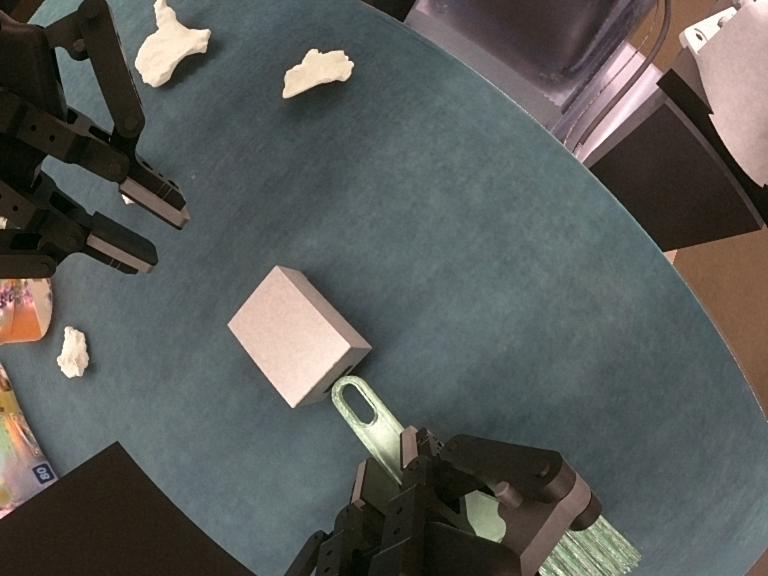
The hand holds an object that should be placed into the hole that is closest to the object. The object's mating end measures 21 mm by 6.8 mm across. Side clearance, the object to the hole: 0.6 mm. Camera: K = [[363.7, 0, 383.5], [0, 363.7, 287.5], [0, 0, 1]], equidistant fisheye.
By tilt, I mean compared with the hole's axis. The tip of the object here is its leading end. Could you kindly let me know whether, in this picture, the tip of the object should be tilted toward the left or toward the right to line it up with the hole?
The tip should be tilted toward the left.
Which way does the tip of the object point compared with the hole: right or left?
Right
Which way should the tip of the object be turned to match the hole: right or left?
Left
